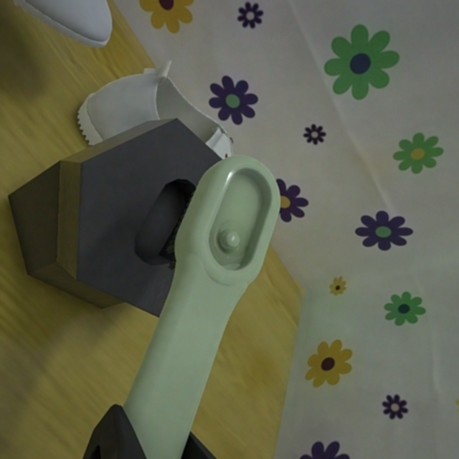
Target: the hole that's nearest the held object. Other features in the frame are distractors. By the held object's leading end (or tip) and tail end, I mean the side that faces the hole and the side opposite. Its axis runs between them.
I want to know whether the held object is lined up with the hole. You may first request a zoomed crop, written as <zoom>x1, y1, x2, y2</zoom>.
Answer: <zoom>60, 130, 260, 330</zoom>
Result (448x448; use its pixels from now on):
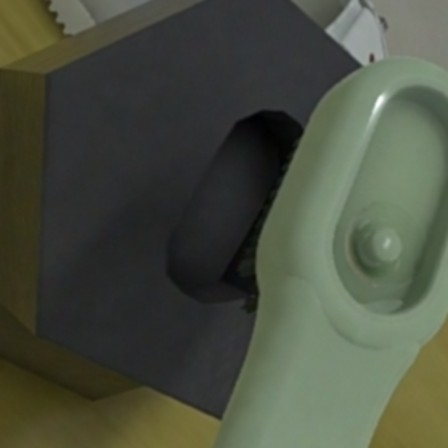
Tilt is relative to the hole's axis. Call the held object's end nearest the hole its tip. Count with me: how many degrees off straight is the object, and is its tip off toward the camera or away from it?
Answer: 11.0 degrees, away from the camera.
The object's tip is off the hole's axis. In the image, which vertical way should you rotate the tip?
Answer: Up
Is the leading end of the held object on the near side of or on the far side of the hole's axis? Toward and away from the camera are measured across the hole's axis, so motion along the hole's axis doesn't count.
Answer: near side
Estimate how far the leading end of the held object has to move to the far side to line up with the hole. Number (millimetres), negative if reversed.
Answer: 2.9
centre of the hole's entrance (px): (245, 207)
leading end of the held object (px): (313, 232)
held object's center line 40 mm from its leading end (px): (405, 196)
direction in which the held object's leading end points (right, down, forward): [-0.53, 0.19, 0.83]
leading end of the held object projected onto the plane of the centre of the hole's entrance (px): (235, 206)
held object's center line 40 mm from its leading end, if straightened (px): (419, 268)
